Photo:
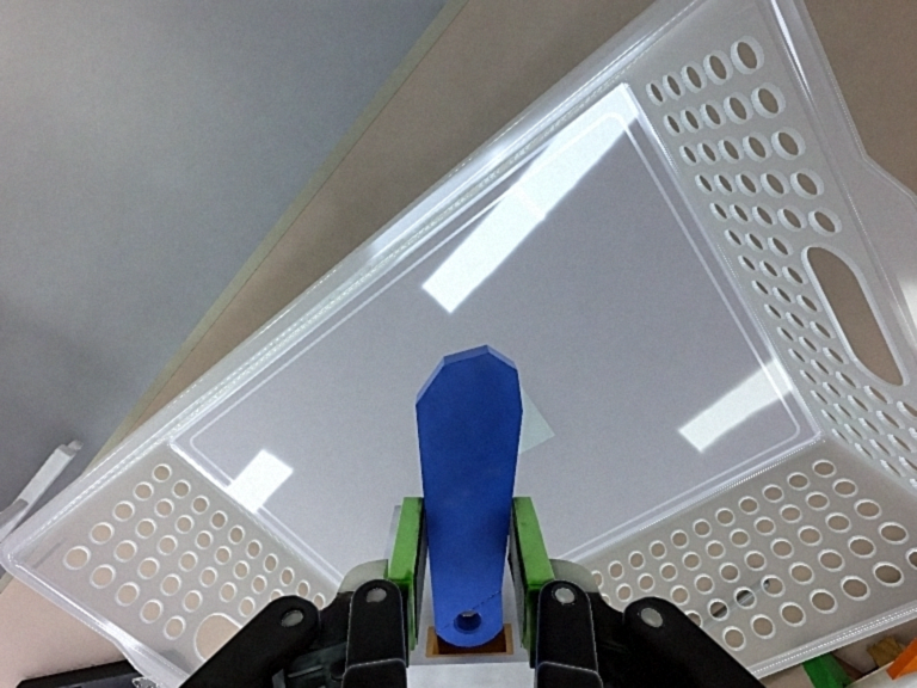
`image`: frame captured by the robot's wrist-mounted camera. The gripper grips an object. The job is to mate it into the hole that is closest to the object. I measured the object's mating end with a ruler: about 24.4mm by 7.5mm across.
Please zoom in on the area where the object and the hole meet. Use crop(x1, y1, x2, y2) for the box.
crop(310, 398, 600, 688)
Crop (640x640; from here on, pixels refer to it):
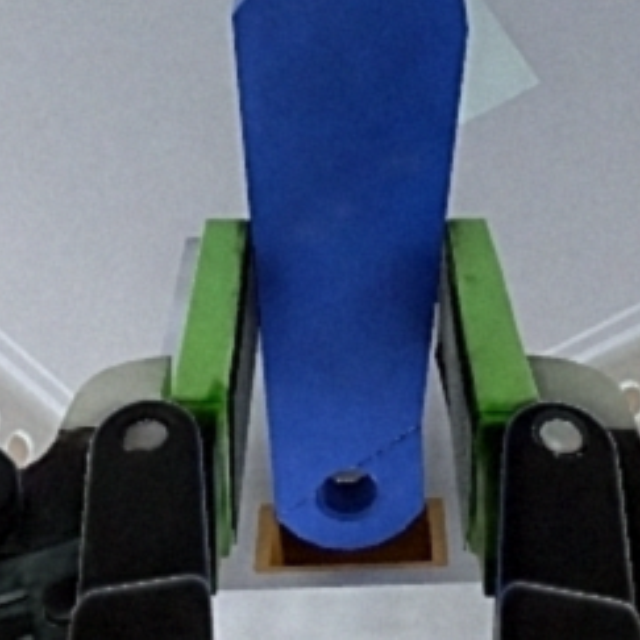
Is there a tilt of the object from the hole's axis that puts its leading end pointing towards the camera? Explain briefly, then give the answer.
If it were straight, the object would be seen about 35° from end-on
It's seen about 38° from end-on
Its rear end leans 38 - 35 = 3° away from the camera, so its leading end points towards the camera
Answer: Yes
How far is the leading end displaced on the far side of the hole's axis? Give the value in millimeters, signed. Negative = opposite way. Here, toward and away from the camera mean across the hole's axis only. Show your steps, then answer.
Leading end at [348, 529], hole at [350, 534]
Gap along the axis ≈ 1.7 mm
Pushed straight in, it lands at [349, 536]
Its miss has a component of 1.6 px towards the camera
Scale that way ≈ 5.81 px/mm
Offset = 1.6 / 5.81 = 0.3 mm
Answer: -0.3
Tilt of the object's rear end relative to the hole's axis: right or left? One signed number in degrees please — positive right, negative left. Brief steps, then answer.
Leading end at [348, 529]
50 mm back along its center line: [348, 286]
If it were straight, that would be at [320, 302]
The difference has a component of 30.0 px right
At about 6.67 px/mm, that's 30.0 / 6.67 = 4.5 mm
Its rear end leans asin(4.5 / 50) = 5° that way, so its leading end points left
Answer: +5
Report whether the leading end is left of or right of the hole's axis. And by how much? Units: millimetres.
Left, 0.3 mm
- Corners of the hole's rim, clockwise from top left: [273, 508], [428, 503], [432, 561], [269, 567]
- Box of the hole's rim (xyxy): [269, 503, 432, 567]
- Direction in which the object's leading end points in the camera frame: [0.01, 0.95, 0.32]
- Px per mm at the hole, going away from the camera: 5.8
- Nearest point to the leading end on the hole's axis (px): [350, 527]
